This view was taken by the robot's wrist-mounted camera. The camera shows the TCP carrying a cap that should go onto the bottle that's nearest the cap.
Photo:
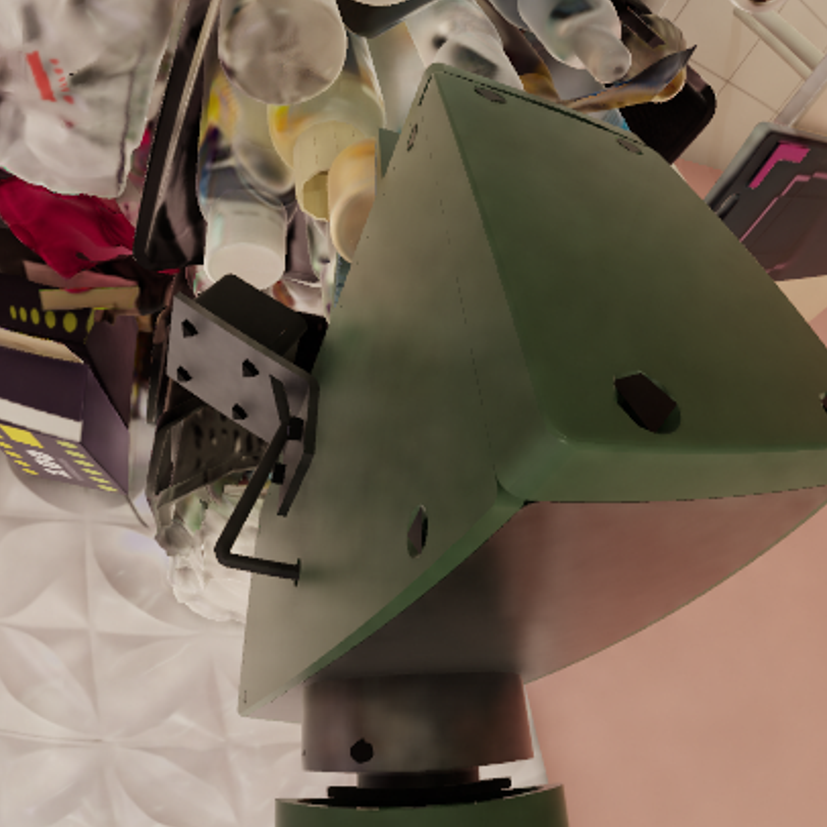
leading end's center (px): [378, 181]

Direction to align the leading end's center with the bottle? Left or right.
left

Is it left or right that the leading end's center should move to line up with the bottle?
left

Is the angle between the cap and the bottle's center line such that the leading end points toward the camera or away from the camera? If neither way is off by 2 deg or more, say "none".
away
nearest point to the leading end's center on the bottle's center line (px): [339, 209]
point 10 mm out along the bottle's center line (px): [339, 212]

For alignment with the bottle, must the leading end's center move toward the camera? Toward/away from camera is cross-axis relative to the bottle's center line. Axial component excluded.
no

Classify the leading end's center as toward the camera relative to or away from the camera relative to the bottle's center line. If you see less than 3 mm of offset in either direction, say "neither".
toward
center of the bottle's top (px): [337, 195]
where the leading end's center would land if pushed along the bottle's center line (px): [374, 166]

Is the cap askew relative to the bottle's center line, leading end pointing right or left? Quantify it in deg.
right, 1 deg

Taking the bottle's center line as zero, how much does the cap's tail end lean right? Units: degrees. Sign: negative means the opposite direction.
-1
